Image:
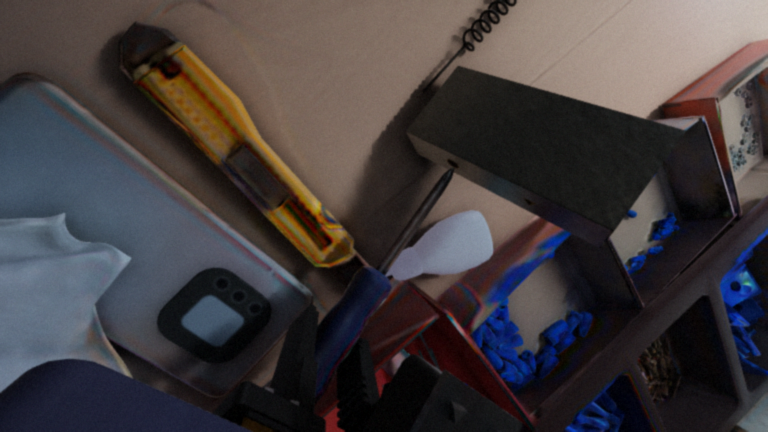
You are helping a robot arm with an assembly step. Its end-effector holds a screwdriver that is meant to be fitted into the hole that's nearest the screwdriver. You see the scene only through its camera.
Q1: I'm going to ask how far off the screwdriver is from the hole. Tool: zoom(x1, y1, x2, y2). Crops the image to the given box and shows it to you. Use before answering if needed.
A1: zoom(410, 120, 510, 220)
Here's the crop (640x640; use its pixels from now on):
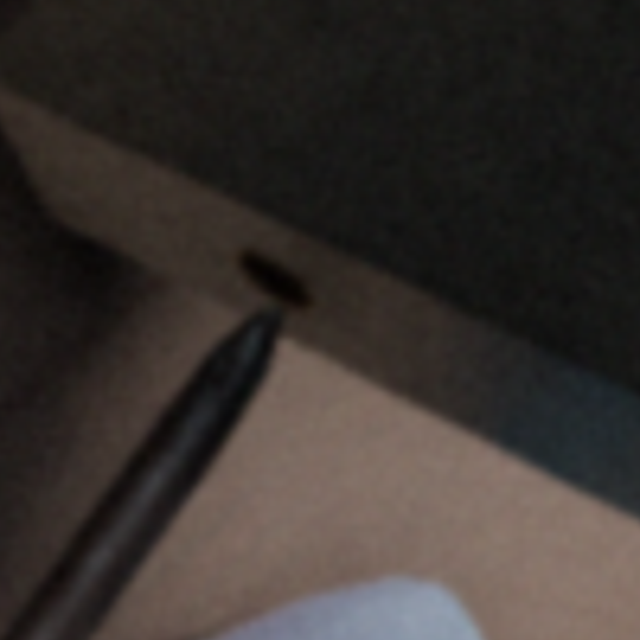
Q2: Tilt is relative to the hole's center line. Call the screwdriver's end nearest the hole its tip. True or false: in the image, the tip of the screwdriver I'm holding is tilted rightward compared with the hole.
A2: False
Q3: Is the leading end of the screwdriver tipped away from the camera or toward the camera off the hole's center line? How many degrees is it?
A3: Away, 7.5°
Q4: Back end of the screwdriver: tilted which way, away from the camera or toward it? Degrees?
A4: Toward the camera, 7.5°
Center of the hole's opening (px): (274, 280)
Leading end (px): (280, 303)
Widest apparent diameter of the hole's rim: 88 px
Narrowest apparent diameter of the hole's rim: 29 px
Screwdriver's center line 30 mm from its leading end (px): (82, 588)
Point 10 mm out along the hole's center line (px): (203, 371)
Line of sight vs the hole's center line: 71.2°
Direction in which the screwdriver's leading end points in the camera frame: [0.58, -0.79, 0.19]
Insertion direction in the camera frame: [0.62, -0.79, 0.06]
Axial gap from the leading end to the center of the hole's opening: 2.3 mm
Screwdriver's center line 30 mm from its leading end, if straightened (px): (61, 585)
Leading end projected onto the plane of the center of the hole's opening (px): (296, 282)
